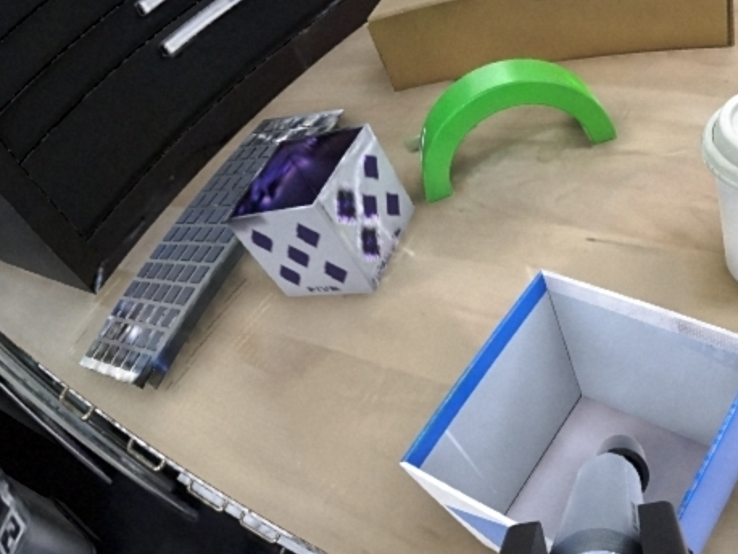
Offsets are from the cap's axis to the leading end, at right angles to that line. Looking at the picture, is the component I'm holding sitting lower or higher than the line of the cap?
higher
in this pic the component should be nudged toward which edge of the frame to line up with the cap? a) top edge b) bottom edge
b
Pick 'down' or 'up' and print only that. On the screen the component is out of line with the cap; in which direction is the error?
up
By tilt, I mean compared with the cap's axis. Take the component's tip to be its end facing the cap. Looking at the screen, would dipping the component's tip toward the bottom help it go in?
No
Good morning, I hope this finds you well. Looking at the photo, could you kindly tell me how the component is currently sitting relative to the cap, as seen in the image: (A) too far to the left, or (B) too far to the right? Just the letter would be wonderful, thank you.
A
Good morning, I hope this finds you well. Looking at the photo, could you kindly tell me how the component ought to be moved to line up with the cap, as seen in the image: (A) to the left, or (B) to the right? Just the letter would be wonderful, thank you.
B
